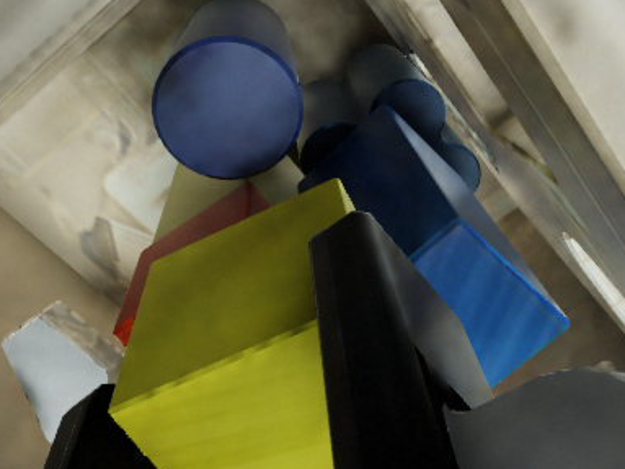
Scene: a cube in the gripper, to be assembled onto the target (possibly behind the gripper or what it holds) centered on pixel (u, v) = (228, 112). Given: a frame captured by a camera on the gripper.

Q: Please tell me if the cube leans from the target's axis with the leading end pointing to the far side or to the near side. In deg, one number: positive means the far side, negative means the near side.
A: -3
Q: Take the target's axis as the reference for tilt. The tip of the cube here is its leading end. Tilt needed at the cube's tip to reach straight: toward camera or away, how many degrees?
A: Away, 3°
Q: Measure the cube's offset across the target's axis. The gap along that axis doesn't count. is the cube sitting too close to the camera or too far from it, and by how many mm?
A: too far from the camera, 16.0 mm
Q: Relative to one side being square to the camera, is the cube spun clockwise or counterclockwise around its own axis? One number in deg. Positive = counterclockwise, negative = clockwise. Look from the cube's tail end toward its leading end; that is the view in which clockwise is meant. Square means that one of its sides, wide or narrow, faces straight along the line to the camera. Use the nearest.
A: 24
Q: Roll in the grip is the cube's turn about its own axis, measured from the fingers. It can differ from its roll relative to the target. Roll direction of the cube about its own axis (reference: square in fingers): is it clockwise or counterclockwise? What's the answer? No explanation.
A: Clockwise
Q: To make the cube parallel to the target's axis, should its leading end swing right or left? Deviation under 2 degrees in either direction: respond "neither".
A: neither
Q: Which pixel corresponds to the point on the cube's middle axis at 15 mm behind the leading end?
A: (293, 367)
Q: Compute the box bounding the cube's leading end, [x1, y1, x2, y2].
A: [149, 174, 416, 396]
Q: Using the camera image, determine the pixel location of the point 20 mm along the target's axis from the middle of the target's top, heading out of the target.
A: (222, 151)
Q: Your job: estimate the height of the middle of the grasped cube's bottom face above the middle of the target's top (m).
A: 0.0369
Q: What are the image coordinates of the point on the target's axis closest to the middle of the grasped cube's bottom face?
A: (215, 196)
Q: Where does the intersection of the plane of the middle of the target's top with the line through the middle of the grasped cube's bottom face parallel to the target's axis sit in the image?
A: (280, 189)
